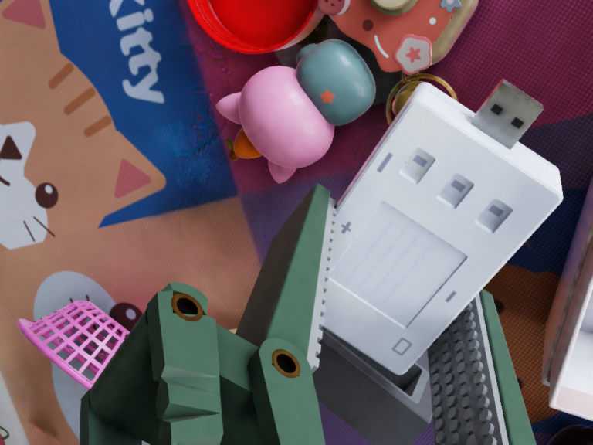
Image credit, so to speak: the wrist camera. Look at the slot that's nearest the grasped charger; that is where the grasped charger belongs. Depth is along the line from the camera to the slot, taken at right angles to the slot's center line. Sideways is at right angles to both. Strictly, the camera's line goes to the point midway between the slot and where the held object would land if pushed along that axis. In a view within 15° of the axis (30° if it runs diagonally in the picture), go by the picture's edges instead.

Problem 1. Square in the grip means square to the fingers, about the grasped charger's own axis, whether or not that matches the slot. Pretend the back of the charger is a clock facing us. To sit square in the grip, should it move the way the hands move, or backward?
It should move backward, 11°.

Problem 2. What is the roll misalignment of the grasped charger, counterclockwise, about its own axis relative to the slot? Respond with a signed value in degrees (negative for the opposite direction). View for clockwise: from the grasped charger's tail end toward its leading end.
9

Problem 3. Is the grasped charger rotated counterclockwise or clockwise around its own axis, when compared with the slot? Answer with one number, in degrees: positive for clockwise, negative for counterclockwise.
-9

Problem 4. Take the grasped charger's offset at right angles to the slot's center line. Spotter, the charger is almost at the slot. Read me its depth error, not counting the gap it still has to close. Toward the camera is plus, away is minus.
+23.7 mm

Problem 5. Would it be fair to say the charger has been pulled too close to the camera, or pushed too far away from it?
pulled

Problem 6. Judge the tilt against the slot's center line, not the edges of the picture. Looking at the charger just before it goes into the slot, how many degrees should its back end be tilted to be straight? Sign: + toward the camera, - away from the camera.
-5°

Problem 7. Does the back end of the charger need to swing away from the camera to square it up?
Yes

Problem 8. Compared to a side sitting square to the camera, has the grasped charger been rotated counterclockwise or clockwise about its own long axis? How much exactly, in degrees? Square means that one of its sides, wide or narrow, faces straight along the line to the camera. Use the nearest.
counterclockwise, 10°

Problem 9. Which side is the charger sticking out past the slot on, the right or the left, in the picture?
left
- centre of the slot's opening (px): (363, 341)
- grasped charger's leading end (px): (344, 321)
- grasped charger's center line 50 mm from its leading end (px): (439, 201)
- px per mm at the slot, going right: 2.9
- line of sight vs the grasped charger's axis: 55°
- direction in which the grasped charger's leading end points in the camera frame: [-0.47, 0.72, 0.51]
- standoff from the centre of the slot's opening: 15.7 mm
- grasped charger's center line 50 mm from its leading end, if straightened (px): (439, 195)
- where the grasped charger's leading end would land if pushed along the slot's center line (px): (319, 355)
